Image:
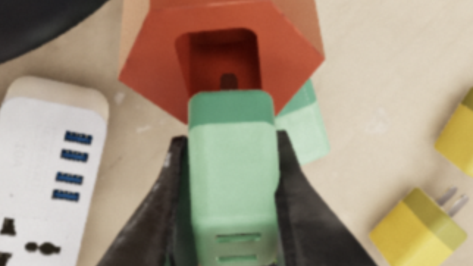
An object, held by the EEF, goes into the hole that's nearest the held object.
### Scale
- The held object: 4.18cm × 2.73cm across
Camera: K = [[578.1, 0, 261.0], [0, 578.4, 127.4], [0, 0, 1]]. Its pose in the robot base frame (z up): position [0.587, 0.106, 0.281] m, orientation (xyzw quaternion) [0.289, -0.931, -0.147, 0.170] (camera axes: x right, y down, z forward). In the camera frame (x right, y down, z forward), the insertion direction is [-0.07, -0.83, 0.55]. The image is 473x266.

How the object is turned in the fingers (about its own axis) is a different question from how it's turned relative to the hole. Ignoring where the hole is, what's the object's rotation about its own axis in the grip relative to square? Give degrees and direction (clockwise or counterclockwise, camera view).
5° clockwise
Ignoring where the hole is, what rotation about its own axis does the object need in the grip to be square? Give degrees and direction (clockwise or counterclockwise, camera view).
5° counterclockwise
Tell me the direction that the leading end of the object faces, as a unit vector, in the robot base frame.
[0.26, -0.53, -0.81]
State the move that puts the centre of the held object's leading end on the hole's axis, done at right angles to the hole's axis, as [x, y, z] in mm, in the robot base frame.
[3.7, -0.7, 1.5]
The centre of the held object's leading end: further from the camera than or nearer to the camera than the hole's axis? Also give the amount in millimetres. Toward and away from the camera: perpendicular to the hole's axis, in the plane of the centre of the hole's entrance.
3.4 mm further
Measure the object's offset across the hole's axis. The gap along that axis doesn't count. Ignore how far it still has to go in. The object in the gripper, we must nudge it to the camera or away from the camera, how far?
To the camera, 3.4 mm.
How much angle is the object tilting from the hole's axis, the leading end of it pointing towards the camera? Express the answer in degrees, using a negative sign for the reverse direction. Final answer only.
+1
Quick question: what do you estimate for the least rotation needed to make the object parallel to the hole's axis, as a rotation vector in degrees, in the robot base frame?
[1, 1, 0]
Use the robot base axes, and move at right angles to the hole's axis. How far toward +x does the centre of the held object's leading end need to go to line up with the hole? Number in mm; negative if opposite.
+3.7
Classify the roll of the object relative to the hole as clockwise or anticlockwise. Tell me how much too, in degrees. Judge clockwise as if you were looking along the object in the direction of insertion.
6° clockwise
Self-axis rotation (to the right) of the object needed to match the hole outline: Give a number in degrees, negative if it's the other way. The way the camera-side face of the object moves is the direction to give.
-6
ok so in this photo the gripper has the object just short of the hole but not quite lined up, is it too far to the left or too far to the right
too far to the right
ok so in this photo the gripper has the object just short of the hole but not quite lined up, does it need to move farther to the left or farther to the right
farther to the left
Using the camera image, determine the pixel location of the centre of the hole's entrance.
[221, 70]
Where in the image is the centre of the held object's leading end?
[228, 85]
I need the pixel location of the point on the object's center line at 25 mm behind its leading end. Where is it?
[231, 144]
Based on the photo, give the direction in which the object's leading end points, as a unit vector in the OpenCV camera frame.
[-0.08, -0.84, 0.53]
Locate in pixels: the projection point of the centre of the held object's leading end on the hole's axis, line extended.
[221, 79]
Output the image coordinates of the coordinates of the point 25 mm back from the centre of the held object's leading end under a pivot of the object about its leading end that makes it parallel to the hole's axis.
[231, 143]
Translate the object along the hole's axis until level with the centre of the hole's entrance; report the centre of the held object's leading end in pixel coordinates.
[227, 76]
